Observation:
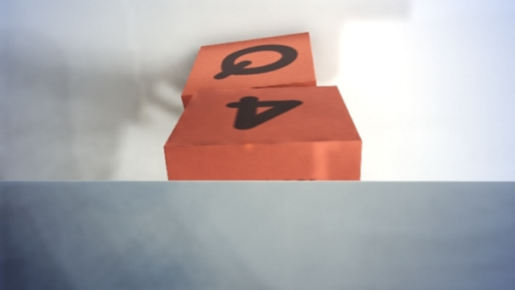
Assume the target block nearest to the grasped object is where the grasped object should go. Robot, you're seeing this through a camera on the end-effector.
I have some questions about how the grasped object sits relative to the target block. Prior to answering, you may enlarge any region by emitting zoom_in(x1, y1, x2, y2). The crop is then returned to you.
zoom_in(160, 0, 420, 260)
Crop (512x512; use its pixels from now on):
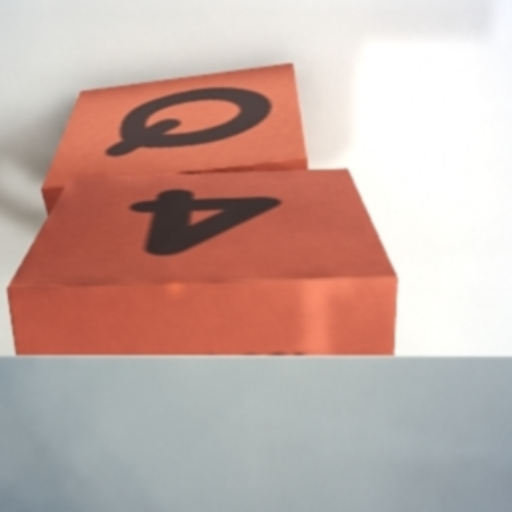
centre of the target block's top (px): (191, 285)
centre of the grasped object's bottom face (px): (212, 300)
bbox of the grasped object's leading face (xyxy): [68, 167, 348, 416]
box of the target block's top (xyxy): [37, 154, 328, 393]
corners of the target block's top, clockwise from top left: (37, 188), (307, 154), (328, 370), (96, 393)
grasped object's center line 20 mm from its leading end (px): (211, 349)
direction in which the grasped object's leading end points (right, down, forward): [0.04, -0.39, 0.92]
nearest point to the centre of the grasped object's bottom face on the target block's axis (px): (189, 309)
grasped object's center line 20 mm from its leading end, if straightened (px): (209, 367)
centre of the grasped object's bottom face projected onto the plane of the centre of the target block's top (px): (213, 275)
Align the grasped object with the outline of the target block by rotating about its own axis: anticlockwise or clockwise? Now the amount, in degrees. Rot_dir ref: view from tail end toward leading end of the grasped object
anticlockwise, 6°
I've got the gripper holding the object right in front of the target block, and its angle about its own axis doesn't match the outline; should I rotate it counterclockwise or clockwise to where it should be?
Rotate it 6° counterclockwise.
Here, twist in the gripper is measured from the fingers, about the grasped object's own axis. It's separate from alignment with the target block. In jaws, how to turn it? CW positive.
+2°
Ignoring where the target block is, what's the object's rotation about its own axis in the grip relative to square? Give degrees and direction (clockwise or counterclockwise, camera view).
2° counterclockwise
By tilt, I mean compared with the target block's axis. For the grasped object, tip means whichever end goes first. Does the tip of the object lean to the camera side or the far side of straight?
It leans to the far side, by 10°.
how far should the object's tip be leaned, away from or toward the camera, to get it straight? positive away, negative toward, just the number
-10°
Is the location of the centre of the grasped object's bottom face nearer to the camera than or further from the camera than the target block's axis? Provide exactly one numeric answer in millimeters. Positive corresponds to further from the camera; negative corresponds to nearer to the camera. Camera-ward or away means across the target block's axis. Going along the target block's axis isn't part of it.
-2
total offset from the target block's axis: 5 mm
